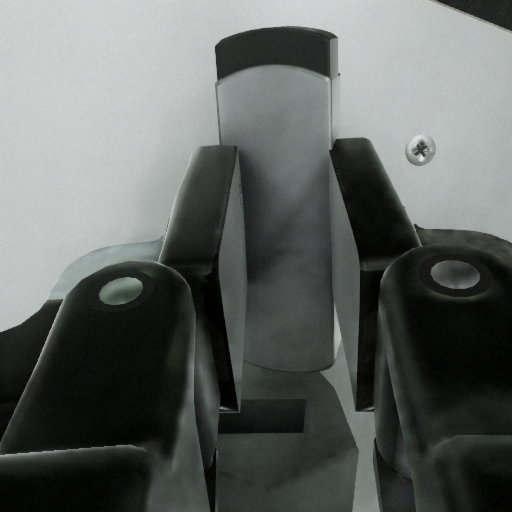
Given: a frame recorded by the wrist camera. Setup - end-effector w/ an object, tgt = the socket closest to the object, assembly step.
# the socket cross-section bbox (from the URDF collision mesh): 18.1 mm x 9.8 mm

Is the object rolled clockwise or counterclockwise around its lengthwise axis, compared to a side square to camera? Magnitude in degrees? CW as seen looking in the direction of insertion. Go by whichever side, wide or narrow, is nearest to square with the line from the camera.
clockwise, 14 deg
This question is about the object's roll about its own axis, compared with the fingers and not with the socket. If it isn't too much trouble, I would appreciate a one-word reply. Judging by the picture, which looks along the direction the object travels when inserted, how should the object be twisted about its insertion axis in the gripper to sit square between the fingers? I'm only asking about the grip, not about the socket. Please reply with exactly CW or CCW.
CCW
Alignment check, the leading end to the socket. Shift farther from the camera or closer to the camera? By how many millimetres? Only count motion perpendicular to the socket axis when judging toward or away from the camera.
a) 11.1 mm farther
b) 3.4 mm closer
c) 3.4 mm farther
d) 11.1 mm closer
d
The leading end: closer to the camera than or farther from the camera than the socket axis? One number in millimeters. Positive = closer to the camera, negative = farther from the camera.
-11.1
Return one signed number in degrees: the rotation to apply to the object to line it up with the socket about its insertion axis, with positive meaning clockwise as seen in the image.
-20
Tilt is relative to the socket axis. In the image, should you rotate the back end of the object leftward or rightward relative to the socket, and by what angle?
Rightward, 5°
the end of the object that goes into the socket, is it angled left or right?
right
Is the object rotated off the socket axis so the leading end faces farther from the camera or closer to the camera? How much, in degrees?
farther, 4 deg
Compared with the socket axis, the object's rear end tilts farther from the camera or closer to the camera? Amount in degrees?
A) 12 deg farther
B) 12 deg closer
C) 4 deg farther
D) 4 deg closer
D
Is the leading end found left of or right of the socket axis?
right
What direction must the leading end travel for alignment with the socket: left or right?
left
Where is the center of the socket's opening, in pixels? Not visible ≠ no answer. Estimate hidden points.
(255, 415)
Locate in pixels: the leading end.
(290, 359)
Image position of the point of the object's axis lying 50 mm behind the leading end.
(277, 65)
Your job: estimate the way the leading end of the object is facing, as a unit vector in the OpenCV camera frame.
[0.06, 0.93, 0.36]
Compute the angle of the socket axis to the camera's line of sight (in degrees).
57 deg
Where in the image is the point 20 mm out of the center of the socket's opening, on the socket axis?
(261, 301)
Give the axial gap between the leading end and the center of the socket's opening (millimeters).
4.6 mm
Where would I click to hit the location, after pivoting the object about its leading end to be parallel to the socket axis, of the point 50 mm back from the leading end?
(308, 64)
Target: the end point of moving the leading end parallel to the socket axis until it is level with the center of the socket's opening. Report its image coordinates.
(288, 382)
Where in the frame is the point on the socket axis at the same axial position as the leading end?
(257, 390)
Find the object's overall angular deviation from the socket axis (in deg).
7 deg
